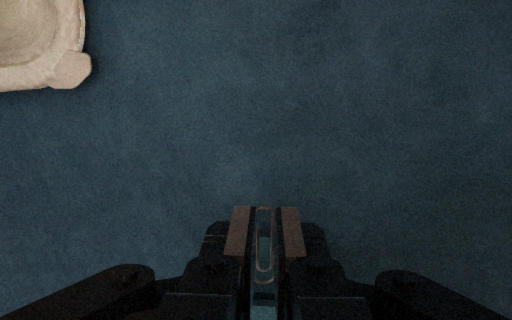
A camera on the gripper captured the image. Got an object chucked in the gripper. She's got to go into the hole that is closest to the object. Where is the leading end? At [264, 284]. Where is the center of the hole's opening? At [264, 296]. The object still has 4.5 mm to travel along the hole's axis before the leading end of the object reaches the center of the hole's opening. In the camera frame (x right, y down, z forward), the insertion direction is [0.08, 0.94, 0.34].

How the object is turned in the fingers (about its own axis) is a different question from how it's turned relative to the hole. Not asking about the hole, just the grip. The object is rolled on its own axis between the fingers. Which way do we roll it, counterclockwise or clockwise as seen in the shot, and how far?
Clockwise, 13°
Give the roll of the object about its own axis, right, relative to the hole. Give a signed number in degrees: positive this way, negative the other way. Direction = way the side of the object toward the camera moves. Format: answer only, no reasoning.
23
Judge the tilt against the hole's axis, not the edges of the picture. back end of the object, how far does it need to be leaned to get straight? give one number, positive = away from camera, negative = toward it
+2°
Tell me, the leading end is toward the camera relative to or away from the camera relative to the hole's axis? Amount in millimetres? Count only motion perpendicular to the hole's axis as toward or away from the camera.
0.0 mm
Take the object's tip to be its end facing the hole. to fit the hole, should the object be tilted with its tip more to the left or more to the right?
right
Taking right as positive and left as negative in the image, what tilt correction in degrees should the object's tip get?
5°
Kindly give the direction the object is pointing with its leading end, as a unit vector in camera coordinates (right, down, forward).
[0.00, 0.93, 0.36]
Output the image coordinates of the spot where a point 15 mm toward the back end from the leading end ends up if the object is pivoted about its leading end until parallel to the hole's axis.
[260, 243]
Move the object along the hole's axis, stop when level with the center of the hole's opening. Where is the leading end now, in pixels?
[265, 296]
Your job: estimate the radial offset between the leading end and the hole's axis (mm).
0.2
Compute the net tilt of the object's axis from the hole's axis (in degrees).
5
